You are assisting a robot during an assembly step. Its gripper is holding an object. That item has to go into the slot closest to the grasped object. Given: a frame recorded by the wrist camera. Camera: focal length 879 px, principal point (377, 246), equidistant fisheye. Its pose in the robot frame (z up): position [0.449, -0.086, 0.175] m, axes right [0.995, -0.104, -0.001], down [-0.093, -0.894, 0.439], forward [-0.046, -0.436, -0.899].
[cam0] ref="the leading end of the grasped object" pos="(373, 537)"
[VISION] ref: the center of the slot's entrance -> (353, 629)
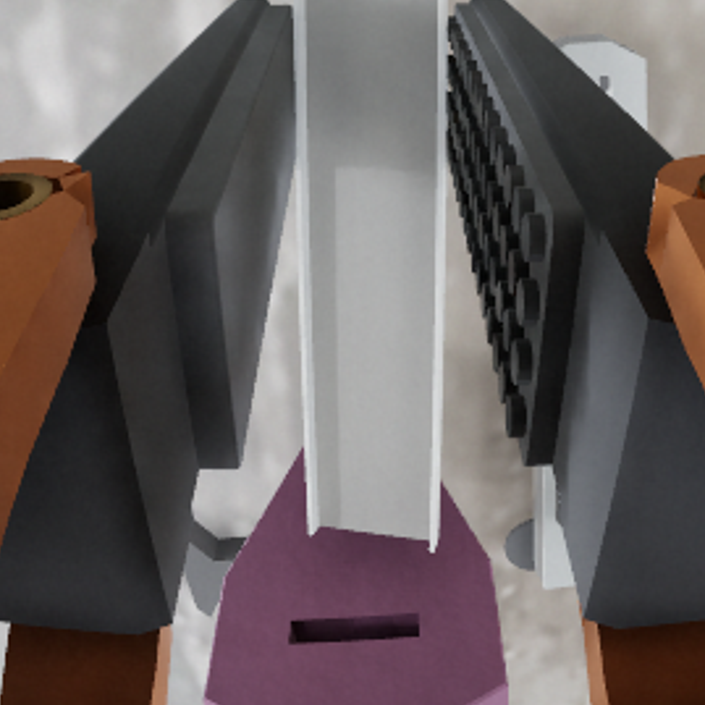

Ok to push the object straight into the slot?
Not yet. Tilt the object's back end 7 degrees left and 10 degrees towards the camera, pivoting on its leading end. Twist it 14 degrees counterclockwise, as seen from its back end. Shift the object 0.0055 m left and 0.0045 m towards the camera. Then slide it straight in.
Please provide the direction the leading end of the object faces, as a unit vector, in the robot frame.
[-0.10, -0.98, 0.19]
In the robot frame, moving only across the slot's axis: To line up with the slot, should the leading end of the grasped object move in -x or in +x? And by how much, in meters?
-x, 0.0048 m
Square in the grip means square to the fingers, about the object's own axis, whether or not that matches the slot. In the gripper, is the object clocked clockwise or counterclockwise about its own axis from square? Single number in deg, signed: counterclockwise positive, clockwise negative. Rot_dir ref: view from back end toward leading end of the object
-15
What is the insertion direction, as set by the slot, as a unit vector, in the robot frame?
[0.00, -1.00, 0.00]
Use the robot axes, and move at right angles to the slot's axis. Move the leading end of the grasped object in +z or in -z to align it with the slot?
+z
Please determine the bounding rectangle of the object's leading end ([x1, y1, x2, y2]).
[308, 522, 438, 552]
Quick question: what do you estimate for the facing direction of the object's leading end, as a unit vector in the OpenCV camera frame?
[0.00, 0.96, 0.26]
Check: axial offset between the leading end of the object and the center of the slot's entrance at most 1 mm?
no
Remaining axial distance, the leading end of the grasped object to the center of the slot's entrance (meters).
0.0156 m
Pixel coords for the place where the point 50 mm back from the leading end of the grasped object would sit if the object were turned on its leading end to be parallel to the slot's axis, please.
(329, 241)
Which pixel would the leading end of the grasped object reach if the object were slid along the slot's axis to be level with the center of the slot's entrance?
(383, 602)
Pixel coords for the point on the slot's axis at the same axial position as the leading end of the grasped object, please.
(341, 563)
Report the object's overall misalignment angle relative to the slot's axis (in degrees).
12 degrees
